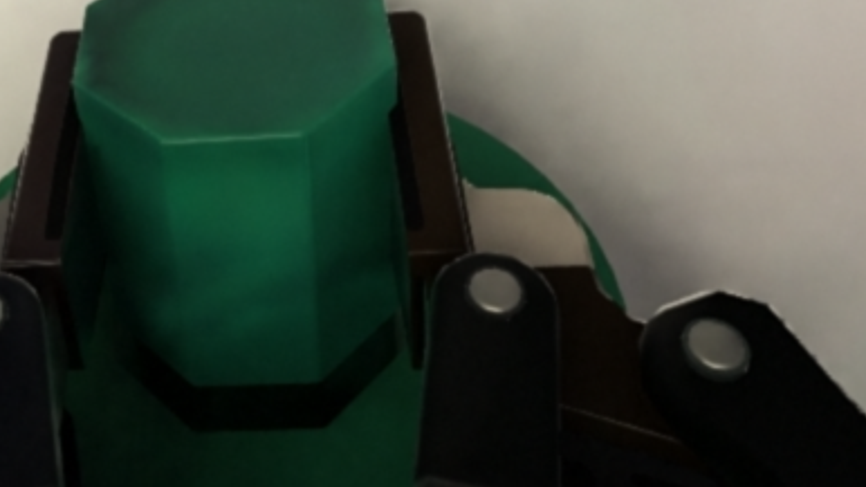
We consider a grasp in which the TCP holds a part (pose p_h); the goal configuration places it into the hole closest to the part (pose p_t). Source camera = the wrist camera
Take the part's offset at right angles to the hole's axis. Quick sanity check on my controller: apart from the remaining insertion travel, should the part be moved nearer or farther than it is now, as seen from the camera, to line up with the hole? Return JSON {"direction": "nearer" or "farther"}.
{"direction": "nearer"}

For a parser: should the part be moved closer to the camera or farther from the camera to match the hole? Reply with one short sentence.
It should be moved closer to the camera.

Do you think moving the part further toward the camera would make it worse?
No
